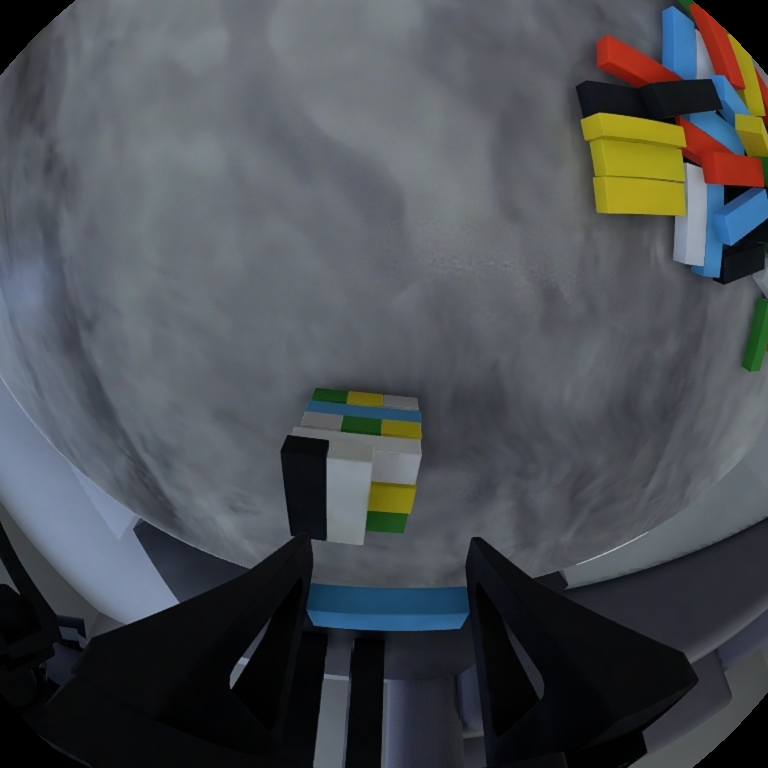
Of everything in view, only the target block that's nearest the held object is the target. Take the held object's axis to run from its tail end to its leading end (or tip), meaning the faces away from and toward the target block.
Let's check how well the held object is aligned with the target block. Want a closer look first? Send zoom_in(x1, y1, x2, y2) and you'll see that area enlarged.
zoom_in(270, 390, 540, 660)
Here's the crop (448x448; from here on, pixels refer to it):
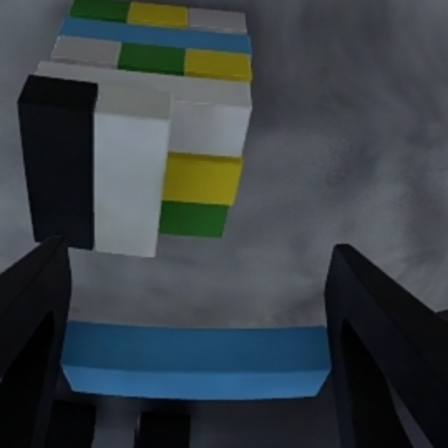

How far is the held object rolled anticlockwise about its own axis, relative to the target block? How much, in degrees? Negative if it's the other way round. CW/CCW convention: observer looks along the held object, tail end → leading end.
4.3

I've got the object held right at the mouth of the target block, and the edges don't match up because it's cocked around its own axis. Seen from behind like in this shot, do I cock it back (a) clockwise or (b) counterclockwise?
a

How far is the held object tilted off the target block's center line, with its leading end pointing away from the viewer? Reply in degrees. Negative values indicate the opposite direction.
-1.2

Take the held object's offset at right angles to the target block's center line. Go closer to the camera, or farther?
Closer.

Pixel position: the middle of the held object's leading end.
(196,343)

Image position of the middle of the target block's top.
(200,183)

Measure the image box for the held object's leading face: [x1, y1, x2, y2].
[66, 319, 326, 355]

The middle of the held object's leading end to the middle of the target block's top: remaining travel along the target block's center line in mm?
44.6 mm

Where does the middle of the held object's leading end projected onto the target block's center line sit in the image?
(198,339)

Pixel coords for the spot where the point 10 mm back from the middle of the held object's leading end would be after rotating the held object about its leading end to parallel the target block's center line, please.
(195,386)

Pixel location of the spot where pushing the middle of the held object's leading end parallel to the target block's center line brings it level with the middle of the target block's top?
(198,188)
